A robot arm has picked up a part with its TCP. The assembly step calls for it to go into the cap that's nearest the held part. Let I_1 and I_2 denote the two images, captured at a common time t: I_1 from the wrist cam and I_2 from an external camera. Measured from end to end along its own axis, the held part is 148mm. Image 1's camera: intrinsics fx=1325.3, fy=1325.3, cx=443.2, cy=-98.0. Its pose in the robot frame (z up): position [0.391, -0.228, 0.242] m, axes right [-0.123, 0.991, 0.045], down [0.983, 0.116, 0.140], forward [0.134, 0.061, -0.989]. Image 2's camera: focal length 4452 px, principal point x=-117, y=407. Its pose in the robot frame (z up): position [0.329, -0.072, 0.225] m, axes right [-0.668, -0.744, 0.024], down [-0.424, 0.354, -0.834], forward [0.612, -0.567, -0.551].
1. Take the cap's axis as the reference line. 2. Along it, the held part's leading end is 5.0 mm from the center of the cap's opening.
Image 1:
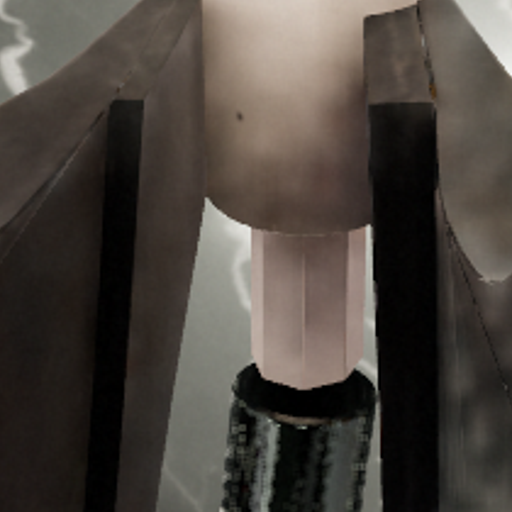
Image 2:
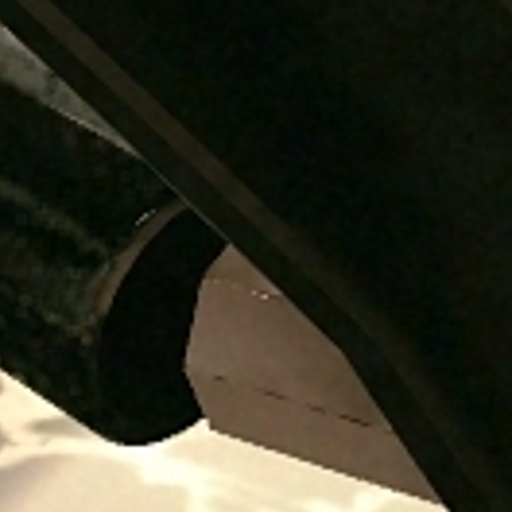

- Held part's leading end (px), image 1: x=307, y=353
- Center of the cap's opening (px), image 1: x=305, y=387
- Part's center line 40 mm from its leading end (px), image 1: x=310, y=41
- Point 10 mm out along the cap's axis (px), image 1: x=315, y=308
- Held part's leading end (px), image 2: x=260, y=323
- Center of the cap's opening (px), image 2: x=190, y=310
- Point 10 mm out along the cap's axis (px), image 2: x=320, y=389
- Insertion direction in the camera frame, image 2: [-0.67, -0.44, 0.60]
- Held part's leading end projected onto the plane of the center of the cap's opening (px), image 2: x=195, y=284
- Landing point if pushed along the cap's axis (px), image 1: x=302, y=394

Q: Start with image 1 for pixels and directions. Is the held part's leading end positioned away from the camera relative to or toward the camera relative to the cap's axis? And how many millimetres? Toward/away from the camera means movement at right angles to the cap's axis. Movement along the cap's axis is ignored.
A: Toward, 1.6 mm

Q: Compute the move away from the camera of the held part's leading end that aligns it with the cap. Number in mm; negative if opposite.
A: 1.6

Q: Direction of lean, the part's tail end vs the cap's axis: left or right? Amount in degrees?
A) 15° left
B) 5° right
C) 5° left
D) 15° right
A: C

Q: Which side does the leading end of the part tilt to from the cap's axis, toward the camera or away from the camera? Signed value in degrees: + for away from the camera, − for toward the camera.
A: 11

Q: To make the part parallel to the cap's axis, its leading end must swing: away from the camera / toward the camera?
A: Toward
